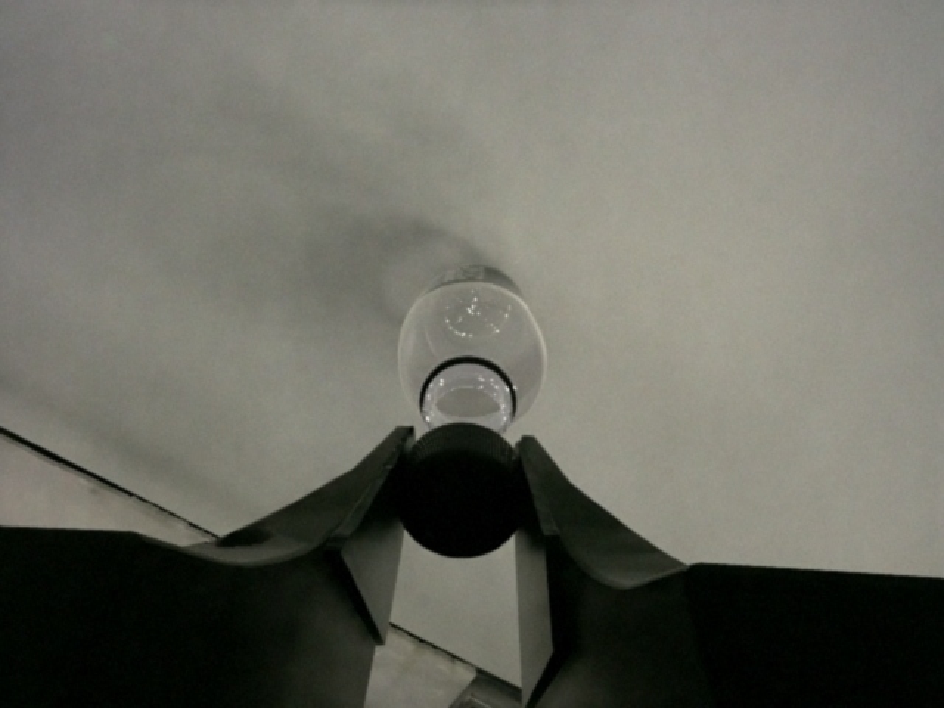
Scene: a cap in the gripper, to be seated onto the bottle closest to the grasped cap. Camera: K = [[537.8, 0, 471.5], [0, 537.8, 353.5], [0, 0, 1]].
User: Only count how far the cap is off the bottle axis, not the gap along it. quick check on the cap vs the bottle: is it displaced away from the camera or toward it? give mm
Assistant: away from the camera, 3.9 mm
